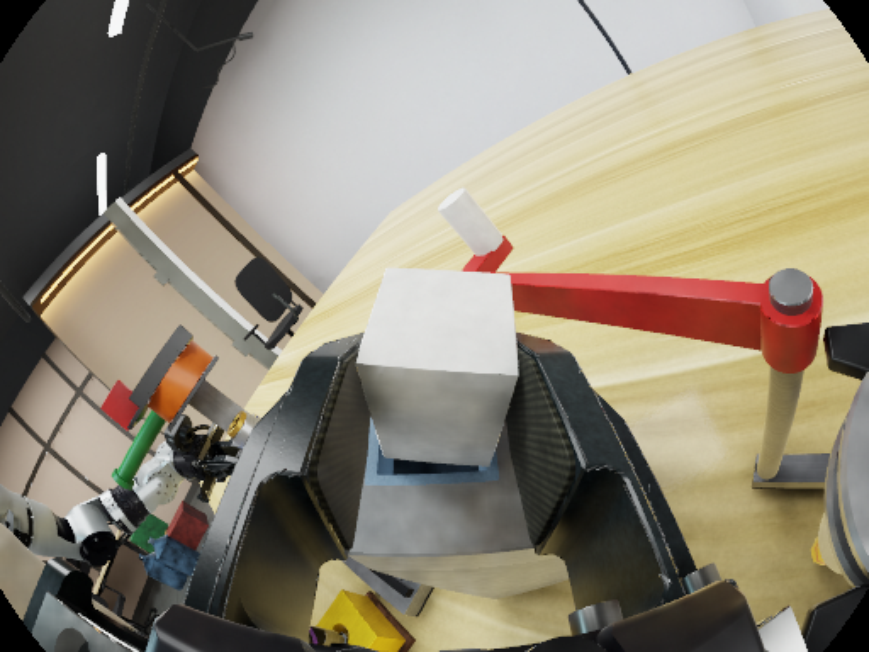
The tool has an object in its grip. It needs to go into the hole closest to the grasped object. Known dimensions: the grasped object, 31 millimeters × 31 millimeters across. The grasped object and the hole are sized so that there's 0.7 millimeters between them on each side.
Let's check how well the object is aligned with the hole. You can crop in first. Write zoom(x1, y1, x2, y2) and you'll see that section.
zoom(310, 310, 580, 580)
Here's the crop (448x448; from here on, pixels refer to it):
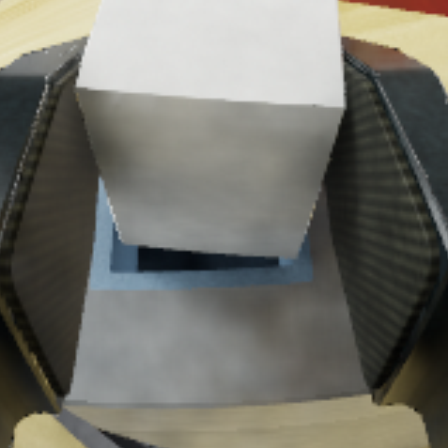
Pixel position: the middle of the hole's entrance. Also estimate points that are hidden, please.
(199, 193)
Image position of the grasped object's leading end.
(216, 177)
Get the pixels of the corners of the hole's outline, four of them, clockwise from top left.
(121, 129), (275, 121), (292, 265), (109, 272)
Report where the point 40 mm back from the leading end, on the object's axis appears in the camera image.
(218, 30)
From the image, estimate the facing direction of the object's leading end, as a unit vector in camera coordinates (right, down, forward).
[0.01, 0.70, 0.71]
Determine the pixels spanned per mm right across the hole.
5.3
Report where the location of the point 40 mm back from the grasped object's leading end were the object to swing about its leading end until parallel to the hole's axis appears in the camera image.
(202, 23)
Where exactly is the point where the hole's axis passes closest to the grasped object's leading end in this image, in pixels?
(198, 186)
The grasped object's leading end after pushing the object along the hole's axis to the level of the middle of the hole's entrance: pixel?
(217, 184)
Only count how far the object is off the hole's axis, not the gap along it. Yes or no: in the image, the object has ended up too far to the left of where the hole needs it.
No
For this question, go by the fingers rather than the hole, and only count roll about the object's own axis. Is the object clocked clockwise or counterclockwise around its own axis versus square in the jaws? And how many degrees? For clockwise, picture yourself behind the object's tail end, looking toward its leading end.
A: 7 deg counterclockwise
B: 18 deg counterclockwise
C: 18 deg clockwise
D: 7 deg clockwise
D
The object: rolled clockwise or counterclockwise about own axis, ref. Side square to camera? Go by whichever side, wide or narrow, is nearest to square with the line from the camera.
Clockwise
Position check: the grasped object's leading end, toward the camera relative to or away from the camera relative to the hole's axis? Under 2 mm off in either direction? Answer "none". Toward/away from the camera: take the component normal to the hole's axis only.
none
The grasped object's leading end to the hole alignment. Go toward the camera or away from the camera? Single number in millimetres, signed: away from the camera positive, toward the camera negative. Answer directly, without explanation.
-1.4
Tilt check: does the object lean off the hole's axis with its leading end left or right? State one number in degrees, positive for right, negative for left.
-3
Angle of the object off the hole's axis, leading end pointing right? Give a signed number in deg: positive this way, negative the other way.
-3
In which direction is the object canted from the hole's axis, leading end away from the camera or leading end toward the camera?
Away
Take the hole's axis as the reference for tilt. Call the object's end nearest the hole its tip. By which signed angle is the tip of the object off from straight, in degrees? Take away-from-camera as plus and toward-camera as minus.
+2°
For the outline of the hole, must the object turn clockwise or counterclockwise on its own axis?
Counterclockwise
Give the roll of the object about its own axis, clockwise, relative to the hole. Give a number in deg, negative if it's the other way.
7
